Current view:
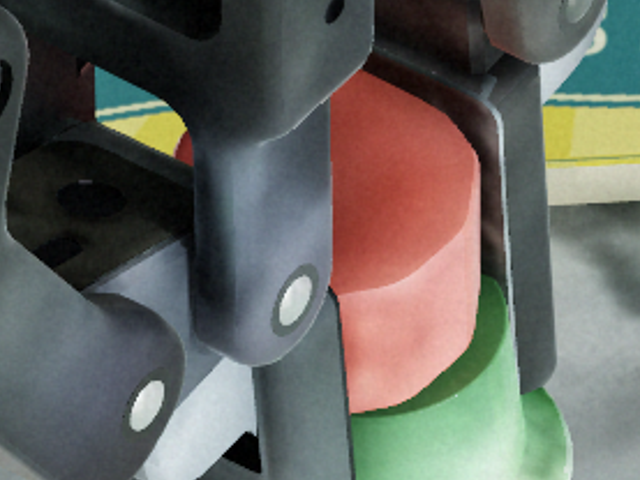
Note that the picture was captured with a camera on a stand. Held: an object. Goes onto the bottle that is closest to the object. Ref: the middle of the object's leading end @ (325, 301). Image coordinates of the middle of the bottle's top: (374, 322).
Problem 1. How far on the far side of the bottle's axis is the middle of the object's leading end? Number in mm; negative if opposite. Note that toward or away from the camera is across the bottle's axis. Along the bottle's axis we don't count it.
0.5

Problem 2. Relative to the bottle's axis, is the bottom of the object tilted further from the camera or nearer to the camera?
further

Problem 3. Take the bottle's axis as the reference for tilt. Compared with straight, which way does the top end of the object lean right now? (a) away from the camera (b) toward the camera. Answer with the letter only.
b
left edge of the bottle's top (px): (240, 337)
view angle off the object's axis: 40°
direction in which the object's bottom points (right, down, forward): [0.03, 0.62, 0.78]
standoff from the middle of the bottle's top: 2.4 mm
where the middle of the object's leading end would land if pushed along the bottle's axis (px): (327, 323)
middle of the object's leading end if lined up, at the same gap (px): (372, 300)
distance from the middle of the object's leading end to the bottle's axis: 3.6 mm
